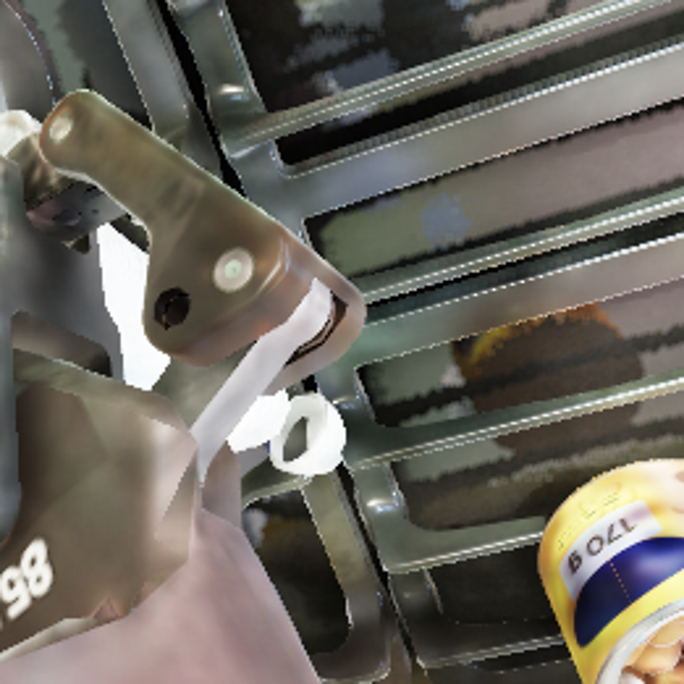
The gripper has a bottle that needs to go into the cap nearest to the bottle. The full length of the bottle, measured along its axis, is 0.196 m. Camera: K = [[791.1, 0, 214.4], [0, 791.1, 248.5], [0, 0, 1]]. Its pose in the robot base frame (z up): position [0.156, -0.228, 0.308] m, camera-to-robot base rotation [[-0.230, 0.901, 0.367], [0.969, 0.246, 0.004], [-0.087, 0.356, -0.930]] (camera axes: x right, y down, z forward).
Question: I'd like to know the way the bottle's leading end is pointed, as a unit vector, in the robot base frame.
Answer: [0.50, 0.69, -0.53]

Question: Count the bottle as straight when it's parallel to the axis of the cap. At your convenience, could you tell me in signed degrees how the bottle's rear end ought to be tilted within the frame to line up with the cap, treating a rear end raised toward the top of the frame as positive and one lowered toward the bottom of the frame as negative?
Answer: +3°

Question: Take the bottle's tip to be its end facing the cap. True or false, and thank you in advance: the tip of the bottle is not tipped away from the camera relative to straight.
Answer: False

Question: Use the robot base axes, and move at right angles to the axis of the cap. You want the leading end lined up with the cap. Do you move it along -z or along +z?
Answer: -z

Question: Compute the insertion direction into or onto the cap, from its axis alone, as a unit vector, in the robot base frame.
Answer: [0.46, 0.86, -0.25]

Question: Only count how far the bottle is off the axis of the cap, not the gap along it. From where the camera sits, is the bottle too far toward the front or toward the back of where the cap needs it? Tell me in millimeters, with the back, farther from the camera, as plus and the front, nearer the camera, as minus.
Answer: -11.9 mm

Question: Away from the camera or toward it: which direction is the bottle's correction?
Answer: Away from the camera.

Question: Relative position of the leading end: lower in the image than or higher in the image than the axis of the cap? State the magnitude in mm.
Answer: lower, 1.3 mm

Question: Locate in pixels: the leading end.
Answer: [258, 409]

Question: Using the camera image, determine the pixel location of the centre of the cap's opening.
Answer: [295, 428]

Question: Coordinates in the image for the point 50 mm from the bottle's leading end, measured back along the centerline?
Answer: [169, 362]

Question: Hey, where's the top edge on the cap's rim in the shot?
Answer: [314, 397]

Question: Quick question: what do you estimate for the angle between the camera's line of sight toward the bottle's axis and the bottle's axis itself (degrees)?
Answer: 39°

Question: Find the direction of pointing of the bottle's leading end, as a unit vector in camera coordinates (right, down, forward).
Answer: [0.60, 0.43, 0.68]

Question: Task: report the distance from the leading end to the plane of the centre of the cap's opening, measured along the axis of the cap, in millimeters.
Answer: 26.2 mm

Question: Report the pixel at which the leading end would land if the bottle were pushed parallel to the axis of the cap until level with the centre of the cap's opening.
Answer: [310, 442]

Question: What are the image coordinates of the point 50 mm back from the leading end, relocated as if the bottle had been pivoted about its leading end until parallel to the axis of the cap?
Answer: [149, 341]

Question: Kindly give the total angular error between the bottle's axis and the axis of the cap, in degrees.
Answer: 19°
